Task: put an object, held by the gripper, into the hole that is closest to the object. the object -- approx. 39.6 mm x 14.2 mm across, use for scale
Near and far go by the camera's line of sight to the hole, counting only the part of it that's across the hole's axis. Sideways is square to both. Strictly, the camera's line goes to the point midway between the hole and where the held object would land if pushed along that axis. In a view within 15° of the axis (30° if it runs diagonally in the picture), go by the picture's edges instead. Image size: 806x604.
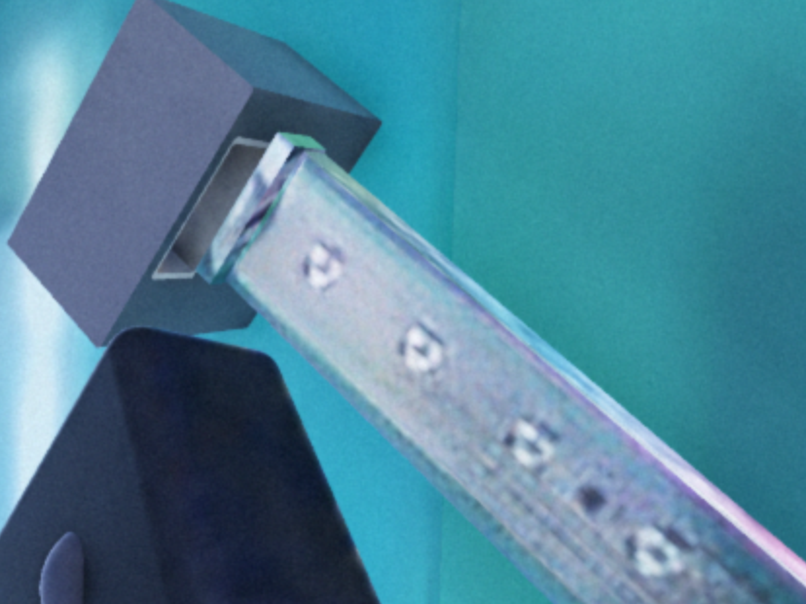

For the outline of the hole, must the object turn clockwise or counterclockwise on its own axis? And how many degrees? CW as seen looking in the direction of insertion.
clockwise, 1°
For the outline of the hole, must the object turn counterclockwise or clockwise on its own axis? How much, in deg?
clockwise, 1°
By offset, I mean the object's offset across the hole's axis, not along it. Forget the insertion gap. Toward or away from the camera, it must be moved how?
Away from the camera
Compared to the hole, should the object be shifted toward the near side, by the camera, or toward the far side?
Toward the far side, 12 mm.
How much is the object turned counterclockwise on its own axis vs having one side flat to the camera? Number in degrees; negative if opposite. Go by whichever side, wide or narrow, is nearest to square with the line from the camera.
23
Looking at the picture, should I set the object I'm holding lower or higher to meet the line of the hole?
lower
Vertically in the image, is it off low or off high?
High
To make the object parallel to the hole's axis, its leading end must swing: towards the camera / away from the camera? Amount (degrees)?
away, 1°
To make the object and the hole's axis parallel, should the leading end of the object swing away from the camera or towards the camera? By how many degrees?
away, 1°
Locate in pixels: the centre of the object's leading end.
[251, 203]
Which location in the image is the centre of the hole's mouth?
[212, 211]
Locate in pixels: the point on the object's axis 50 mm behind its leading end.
[402, 342]
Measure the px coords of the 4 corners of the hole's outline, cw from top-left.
[233, 143], [270, 149], [193, 272], [155, 273]
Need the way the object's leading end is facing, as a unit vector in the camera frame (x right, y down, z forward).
[-0.70, -0.62, 0.37]
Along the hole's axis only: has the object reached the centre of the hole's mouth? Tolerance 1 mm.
no
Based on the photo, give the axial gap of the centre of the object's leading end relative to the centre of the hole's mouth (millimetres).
14 mm
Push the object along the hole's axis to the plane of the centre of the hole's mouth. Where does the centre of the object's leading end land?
[215, 169]
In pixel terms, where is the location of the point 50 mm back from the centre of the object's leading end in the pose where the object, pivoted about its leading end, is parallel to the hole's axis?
[400, 342]
